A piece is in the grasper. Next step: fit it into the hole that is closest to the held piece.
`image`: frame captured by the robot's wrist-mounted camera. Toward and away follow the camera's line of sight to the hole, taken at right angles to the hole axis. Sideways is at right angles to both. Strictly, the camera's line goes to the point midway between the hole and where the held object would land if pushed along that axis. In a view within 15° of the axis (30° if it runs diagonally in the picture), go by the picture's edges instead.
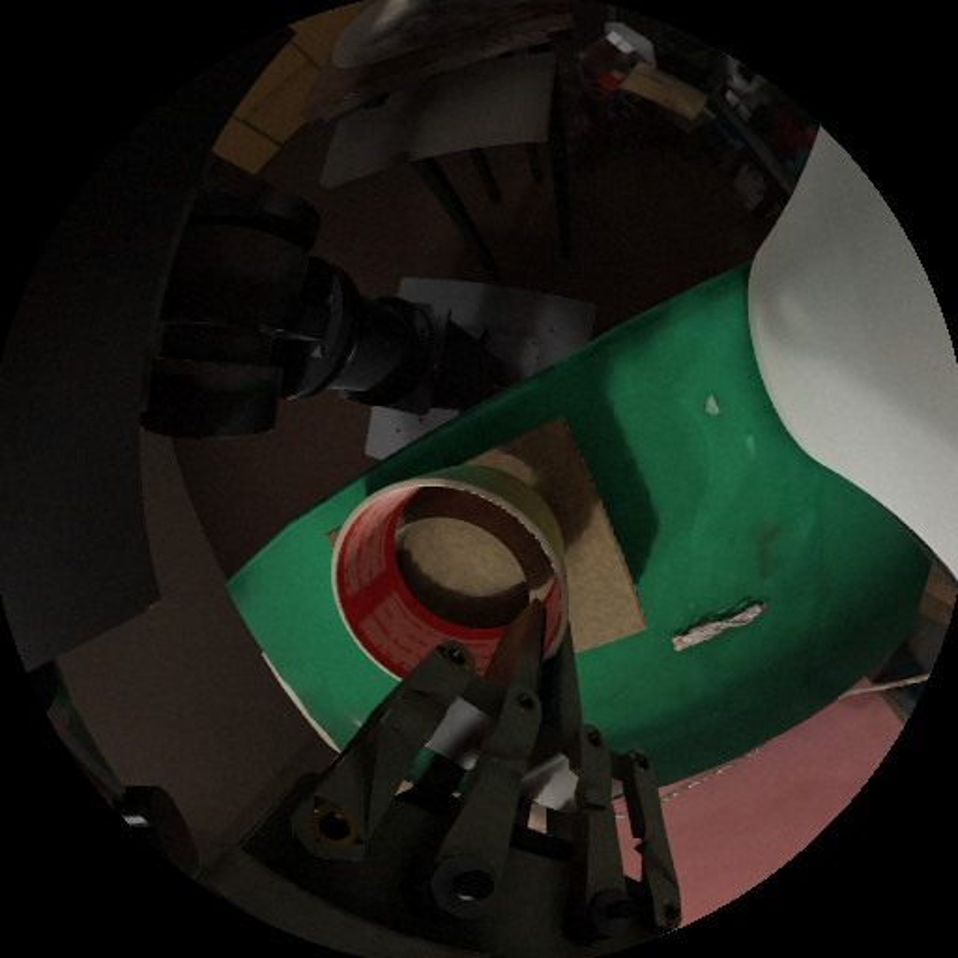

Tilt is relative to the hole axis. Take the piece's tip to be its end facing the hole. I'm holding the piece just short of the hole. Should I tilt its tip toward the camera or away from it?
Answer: Toward the camera.
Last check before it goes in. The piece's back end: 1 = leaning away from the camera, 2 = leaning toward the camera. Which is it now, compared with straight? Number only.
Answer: 2
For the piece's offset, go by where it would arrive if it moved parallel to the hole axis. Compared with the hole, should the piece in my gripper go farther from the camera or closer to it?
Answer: It should go farther from the camera.
